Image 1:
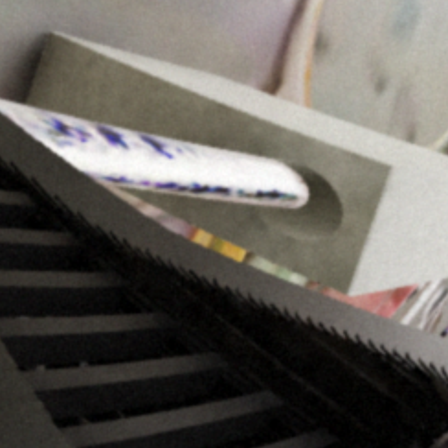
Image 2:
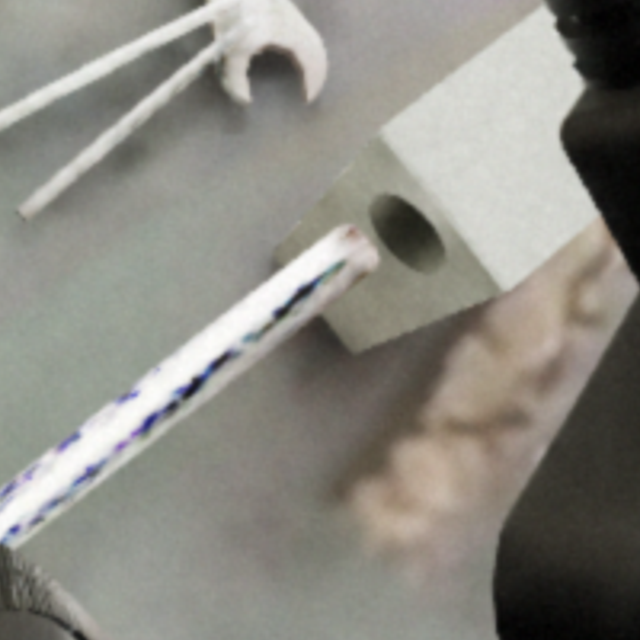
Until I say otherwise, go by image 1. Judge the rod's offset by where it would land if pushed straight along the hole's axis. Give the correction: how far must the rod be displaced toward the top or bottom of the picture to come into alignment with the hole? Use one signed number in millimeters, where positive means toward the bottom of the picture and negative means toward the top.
+2.4 mm

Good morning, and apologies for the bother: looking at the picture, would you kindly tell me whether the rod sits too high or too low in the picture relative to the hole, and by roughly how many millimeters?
Too high, by 2.4 mm

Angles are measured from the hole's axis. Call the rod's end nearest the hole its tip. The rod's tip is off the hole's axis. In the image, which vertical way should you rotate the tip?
Up

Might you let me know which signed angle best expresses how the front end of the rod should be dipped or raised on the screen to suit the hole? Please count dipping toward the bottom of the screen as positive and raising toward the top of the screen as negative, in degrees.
-3°

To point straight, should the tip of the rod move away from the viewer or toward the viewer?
away

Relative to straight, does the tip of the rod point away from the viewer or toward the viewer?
toward
